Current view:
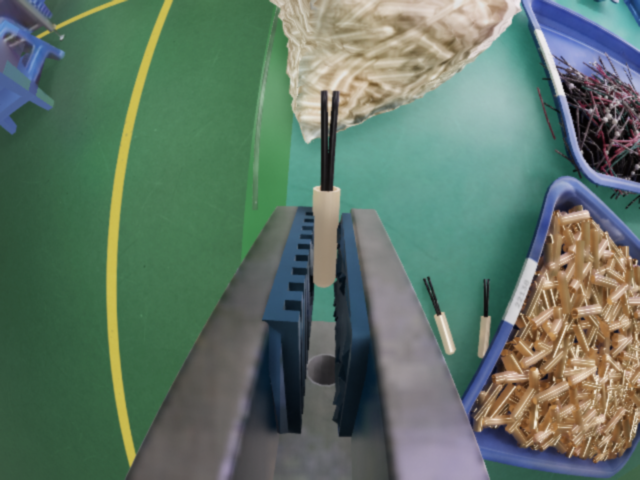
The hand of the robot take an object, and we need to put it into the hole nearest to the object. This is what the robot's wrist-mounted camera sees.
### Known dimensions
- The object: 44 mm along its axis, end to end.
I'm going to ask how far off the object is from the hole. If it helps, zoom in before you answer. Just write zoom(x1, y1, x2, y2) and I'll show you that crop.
zoom(210, 170, 520, 480)
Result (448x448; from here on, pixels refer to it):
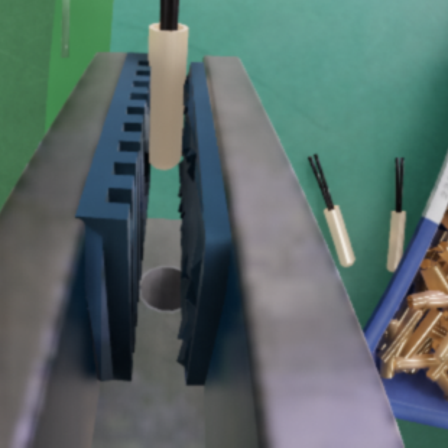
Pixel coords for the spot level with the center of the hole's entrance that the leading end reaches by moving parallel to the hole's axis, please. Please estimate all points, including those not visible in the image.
(156, 279)
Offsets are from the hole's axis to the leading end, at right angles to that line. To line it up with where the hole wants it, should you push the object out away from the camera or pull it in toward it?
Pull in
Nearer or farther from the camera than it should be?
farther
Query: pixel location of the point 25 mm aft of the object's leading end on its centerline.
(169, 14)
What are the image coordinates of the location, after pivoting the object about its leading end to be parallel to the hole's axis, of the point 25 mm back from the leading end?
(171, 19)
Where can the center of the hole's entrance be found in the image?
(167, 288)
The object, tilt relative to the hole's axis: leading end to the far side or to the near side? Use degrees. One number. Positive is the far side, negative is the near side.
-6
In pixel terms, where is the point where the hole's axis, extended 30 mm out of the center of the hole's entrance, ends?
(176, 179)
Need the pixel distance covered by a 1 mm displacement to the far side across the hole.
3.8
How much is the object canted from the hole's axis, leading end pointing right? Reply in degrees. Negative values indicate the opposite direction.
+1
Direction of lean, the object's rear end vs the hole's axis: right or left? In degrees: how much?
left, 1°
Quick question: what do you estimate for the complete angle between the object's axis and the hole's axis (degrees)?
7°
